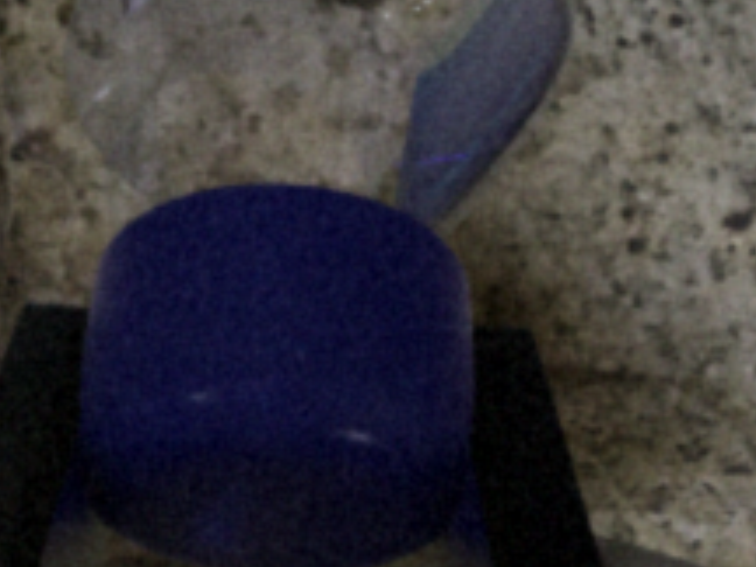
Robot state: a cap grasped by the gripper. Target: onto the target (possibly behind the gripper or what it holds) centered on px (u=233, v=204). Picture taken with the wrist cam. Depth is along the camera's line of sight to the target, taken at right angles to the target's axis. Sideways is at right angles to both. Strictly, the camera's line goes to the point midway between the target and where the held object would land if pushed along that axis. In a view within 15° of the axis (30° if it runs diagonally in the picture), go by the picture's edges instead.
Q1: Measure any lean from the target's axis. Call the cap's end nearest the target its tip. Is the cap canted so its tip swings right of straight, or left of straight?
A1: Left
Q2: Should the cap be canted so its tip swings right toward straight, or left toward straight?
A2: Right
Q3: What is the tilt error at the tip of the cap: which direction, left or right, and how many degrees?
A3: Left, 14°
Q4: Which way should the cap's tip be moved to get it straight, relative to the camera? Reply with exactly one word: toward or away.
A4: away
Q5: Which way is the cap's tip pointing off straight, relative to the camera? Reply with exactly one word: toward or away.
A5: toward
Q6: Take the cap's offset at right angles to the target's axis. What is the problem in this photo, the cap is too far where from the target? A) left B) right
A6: B
